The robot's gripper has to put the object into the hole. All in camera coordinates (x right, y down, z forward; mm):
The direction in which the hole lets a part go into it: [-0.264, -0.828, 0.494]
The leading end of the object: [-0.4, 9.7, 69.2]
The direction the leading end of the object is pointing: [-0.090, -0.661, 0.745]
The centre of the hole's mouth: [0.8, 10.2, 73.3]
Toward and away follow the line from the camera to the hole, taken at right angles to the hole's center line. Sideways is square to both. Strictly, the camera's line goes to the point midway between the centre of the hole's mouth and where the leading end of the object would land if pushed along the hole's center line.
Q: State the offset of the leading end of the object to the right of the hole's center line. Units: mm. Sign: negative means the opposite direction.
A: -1
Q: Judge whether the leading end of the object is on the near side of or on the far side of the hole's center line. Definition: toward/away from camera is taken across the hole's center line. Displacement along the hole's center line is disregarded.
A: Near side
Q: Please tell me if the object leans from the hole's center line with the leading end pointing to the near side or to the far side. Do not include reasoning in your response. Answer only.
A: Far side
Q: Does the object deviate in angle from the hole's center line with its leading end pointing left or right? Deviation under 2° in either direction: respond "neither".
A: Right
